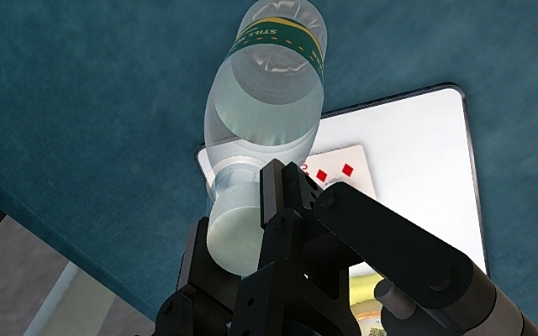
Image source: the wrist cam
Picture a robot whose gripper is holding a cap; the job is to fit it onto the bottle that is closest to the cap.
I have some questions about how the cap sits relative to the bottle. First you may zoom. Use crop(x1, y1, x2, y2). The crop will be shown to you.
crop(170, 130, 330, 290)
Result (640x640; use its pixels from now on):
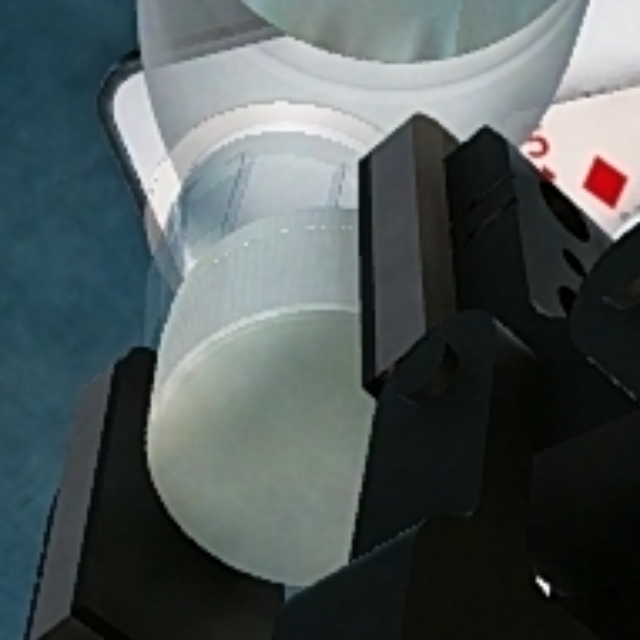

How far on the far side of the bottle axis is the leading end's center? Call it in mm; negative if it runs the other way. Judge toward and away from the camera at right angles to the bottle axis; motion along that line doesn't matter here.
-4.0

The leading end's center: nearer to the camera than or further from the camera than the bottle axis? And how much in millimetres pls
4.0 mm nearer

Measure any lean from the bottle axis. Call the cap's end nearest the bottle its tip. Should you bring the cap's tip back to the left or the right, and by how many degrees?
The right, 6°

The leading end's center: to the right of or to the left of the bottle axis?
right

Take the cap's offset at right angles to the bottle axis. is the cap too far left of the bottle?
no

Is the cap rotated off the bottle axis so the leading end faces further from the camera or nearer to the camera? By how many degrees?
3° further

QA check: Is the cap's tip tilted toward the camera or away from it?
The tip is tilted 3° away from the camera.
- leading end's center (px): (330, 344)
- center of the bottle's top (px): (269, 334)
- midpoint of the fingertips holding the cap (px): (322, 349)
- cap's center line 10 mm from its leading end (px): (328, 410)
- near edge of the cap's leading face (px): (362, 207)
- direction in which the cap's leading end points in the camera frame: [-0.01, -0.51, 0.86]
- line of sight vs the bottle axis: 38°
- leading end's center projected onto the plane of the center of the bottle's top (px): (336, 316)
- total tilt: 6°
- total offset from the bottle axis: 7.1 mm
